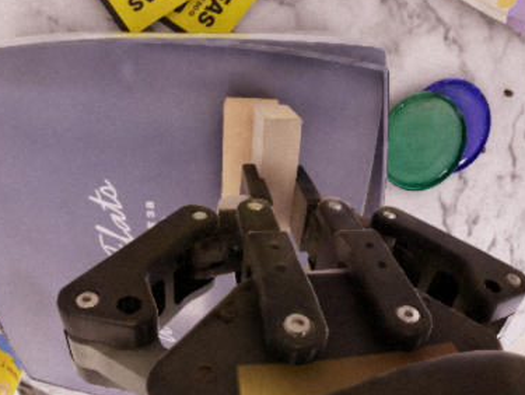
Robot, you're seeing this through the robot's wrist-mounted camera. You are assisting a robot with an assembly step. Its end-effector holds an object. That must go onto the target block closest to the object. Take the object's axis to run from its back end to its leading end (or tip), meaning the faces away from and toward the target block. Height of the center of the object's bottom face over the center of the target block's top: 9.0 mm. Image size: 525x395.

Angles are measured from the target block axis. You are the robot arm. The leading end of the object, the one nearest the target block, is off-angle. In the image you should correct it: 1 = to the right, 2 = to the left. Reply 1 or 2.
1
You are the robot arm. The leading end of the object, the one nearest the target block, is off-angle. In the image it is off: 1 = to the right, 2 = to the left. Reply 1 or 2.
2
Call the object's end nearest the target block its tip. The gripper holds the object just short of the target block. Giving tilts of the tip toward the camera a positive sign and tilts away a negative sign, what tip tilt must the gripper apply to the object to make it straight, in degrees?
+3°
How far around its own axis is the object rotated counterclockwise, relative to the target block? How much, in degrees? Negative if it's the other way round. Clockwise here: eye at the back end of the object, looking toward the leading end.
-1
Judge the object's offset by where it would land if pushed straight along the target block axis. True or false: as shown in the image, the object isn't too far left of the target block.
True
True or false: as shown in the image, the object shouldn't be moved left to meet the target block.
False
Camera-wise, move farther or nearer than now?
Farther
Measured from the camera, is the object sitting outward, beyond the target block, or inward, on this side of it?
Inward
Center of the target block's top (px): (247, 180)
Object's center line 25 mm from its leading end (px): (275, 208)
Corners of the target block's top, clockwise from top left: (222, 103), (280, 106), (268, 245), (219, 242)
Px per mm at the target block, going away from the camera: 1.8
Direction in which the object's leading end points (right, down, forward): [-0.03, -0.39, 0.92]
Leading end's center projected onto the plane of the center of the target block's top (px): (264, 175)
